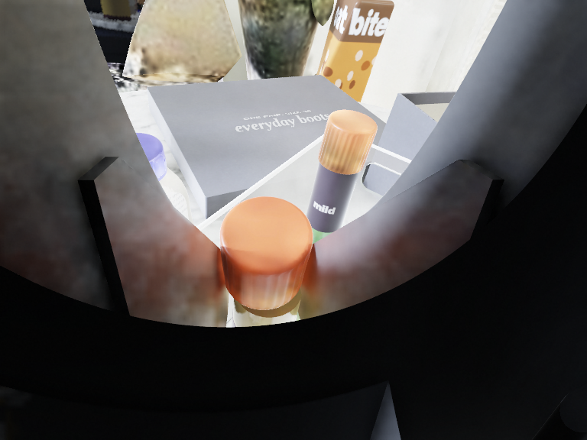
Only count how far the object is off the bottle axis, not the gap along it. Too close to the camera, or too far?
Too far.
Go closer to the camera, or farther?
Closer.
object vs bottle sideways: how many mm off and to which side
2.0 mm, left
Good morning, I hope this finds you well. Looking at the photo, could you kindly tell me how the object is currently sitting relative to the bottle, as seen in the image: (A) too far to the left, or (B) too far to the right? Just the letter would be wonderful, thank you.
A
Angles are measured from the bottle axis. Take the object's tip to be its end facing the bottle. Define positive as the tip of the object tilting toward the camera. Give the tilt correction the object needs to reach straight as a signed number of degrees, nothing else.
10.0
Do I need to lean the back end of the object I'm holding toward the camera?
No.
